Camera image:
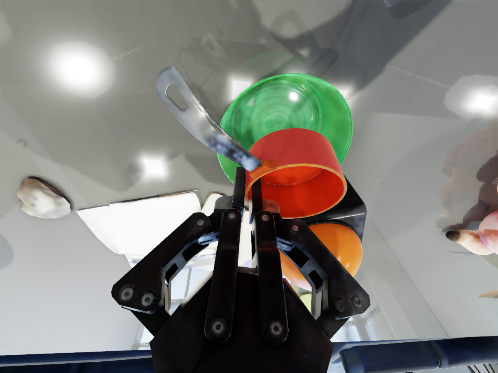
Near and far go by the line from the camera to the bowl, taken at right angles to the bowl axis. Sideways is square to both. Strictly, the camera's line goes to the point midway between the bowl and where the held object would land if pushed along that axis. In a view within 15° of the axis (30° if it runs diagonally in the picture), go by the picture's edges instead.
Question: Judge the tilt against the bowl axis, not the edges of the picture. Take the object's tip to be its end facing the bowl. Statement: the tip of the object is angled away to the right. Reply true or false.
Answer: true

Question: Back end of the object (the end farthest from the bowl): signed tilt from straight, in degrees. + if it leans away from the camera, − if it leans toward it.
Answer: 15.3°

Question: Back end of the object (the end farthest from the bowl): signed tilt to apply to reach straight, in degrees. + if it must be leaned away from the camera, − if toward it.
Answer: -15.3°

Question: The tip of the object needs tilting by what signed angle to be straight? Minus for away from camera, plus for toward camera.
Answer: -15.3°
